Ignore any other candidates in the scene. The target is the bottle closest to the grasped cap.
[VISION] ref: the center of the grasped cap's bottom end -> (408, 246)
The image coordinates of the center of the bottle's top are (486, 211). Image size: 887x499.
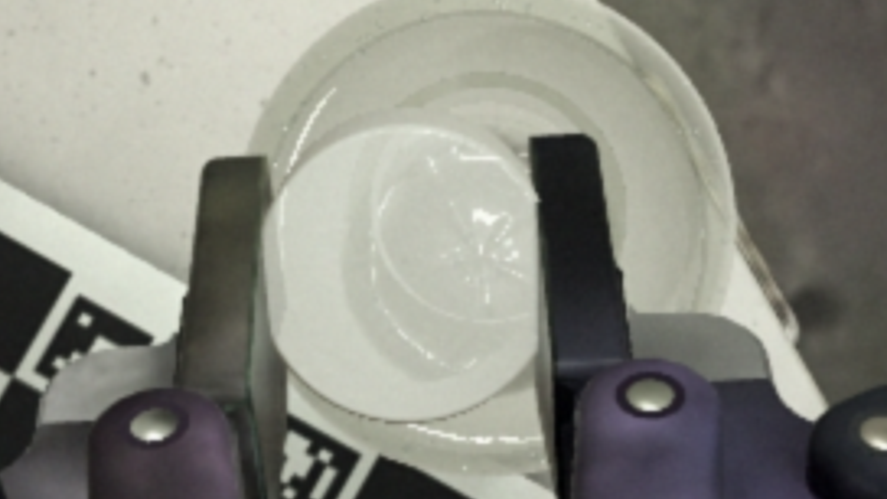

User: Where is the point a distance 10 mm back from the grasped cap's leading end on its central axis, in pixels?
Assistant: (407, 263)
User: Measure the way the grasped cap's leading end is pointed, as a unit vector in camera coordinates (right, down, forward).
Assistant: [-0.01, -0.18, 0.98]
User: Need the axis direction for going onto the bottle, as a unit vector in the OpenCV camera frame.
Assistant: [0.02, 0.02, 1.00]
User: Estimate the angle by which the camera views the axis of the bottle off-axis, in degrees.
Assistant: 3
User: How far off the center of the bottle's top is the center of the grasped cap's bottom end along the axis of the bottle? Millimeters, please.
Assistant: Unclear when looking along the axis: probably 11 to 35 mm. A look from the side would settle it.
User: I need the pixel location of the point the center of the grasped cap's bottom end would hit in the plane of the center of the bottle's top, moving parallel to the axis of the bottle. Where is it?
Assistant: (415, 251)
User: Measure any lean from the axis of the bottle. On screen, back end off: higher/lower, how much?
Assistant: Lower, 11°
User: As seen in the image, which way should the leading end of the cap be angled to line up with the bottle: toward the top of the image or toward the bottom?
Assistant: bottom
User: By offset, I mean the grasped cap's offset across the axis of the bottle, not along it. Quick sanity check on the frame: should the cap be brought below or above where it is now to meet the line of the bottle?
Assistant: Above
